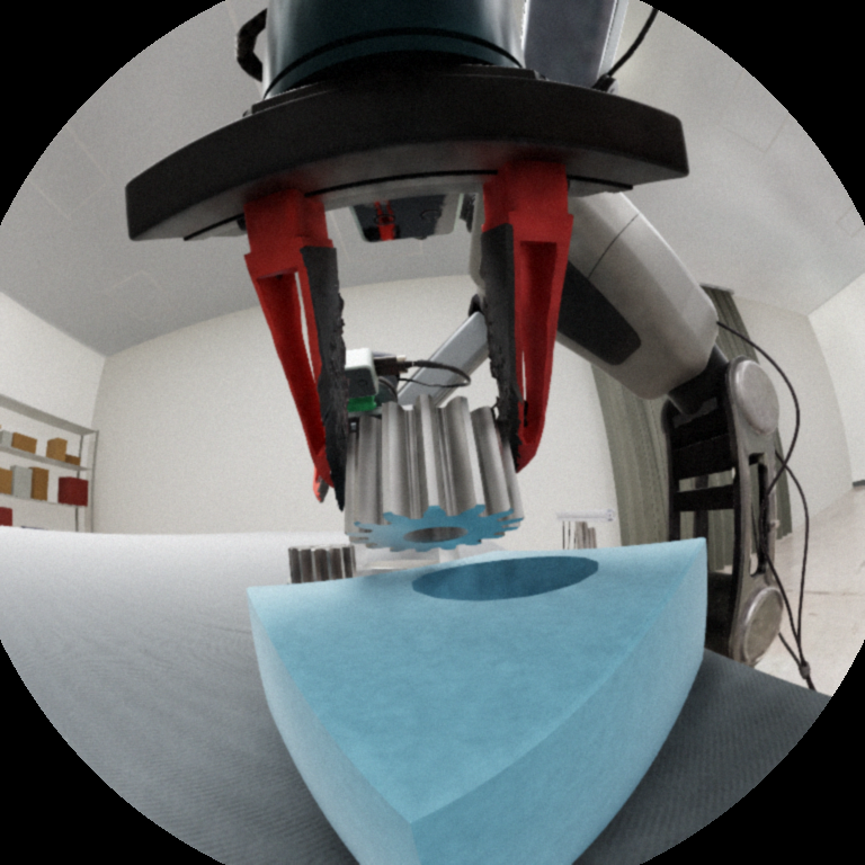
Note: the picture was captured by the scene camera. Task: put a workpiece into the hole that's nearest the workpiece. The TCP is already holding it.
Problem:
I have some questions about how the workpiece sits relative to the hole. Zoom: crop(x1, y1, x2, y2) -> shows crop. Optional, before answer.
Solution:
crop(200, 270, 710, 780)
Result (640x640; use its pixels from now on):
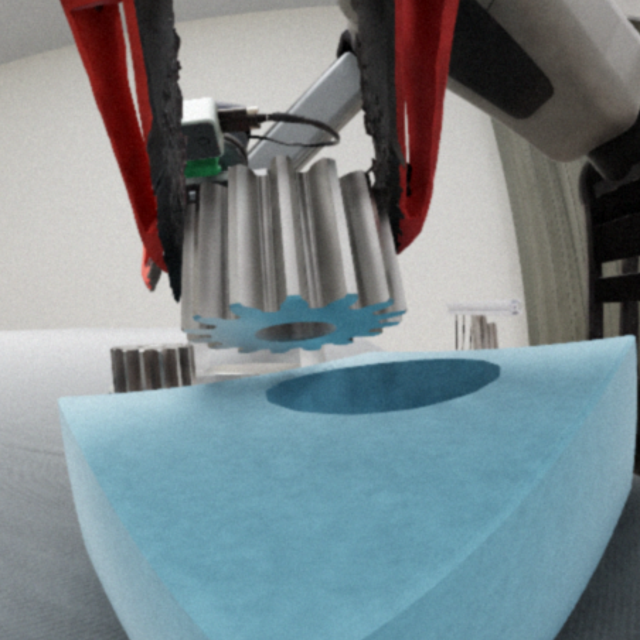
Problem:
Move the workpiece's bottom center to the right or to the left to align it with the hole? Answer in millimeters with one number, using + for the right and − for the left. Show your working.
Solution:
Bottom at (295, 332), hole at (383, 381)
Gap along the axis ≈ 11.0 mm
Pushed straight in, it lands at (300, 389)
Its miss has a component of 83.3 px to the left
Scale that way ≈ 5.34 px/mm
Offset = 83.3 / 5.34 = 15.6 mm
So: 15.6
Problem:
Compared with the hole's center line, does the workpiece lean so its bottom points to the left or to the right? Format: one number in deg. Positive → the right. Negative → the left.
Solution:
2
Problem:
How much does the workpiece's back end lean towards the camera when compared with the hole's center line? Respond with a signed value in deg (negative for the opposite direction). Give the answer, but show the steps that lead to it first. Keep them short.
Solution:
If it were straight, the workpiece would be seen about 86° from end-on
It's seen about 103° from end-on
Its back end leans 103 - 86 = 17° further from the camera, so its bottom points nearer to the camera
So: -17
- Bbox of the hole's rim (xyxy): [265, 358, 500, 414]
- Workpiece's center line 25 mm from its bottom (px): (285, 217)
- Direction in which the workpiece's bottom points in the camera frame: [0.08, 0.85, -0.52]
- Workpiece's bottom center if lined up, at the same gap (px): (378, 324)
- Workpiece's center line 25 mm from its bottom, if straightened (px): (284, 204)
